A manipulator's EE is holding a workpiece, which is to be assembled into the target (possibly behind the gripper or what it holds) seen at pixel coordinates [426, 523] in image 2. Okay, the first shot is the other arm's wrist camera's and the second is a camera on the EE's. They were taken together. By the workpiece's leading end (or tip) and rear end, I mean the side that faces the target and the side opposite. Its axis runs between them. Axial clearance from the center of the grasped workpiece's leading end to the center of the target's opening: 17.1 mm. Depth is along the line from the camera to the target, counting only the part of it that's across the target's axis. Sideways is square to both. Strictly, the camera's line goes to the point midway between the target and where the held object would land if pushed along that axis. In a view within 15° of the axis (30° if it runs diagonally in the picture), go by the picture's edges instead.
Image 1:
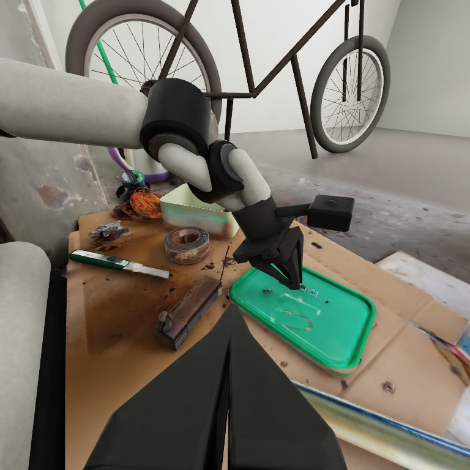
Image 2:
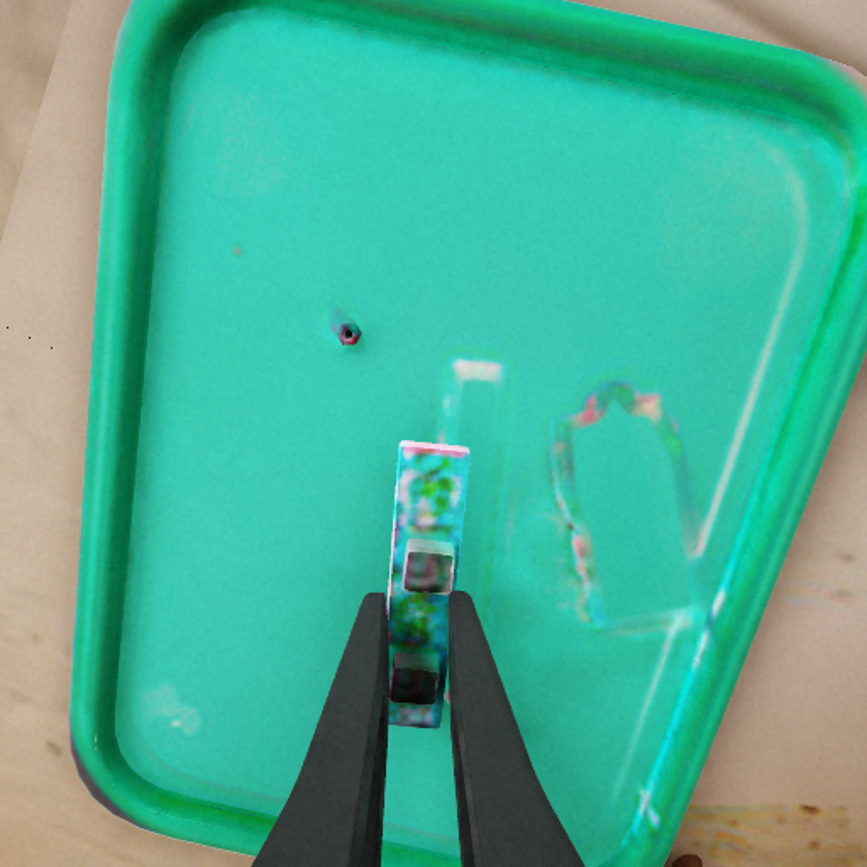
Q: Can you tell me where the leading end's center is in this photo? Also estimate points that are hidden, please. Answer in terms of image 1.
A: [297, 287]

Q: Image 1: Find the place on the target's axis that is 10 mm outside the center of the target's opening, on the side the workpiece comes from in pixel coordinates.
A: [301, 292]

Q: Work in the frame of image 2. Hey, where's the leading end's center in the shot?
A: [421, 593]

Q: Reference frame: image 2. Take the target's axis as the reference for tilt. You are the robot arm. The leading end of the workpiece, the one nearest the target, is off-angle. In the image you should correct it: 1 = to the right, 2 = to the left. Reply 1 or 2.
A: 1

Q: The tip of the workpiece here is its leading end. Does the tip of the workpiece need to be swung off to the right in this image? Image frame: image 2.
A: Yes.

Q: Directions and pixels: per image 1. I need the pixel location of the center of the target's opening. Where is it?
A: [299, 296]

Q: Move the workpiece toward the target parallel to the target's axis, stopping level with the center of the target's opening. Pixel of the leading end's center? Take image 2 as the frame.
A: [428, 552]

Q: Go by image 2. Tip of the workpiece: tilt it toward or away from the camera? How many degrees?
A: Away, 4°

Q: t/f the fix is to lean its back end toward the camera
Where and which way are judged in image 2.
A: true

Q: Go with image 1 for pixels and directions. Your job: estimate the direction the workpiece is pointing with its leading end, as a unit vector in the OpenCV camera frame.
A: [0.09, 0.82, 0.56]

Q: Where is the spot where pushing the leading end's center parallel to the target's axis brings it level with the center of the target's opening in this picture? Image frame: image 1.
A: [295, 295]

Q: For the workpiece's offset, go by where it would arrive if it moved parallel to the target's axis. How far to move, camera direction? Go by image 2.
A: 6.3 mm toward the camera.

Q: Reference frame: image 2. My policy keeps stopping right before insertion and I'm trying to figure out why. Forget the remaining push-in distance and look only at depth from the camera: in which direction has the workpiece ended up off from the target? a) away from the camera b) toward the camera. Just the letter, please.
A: a
